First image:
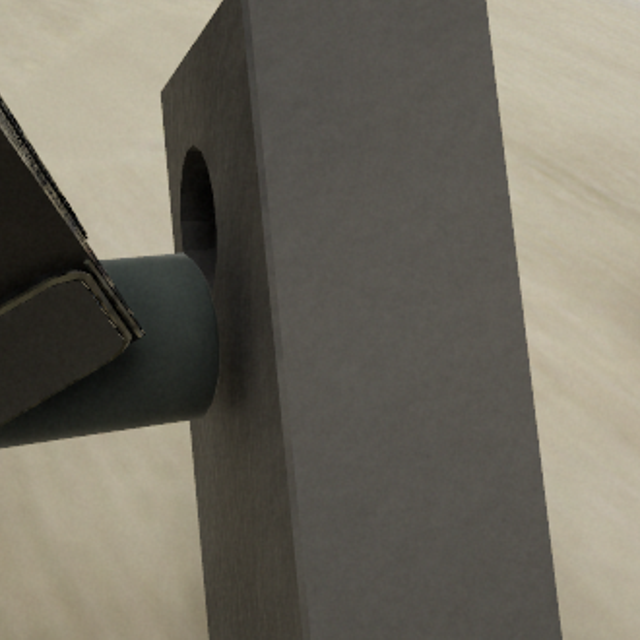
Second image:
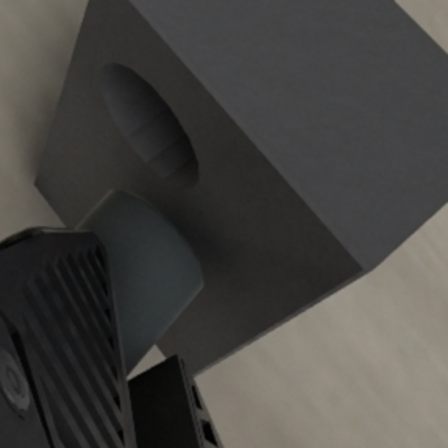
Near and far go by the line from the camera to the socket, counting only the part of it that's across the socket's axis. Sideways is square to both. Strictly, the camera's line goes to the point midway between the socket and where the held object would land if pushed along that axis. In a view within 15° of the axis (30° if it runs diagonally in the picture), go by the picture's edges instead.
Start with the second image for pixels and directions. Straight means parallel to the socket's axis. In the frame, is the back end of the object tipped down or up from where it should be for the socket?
down
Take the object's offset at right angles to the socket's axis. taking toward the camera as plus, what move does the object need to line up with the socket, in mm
+12.3 mm
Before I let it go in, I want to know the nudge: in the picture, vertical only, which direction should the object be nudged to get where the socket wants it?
Up
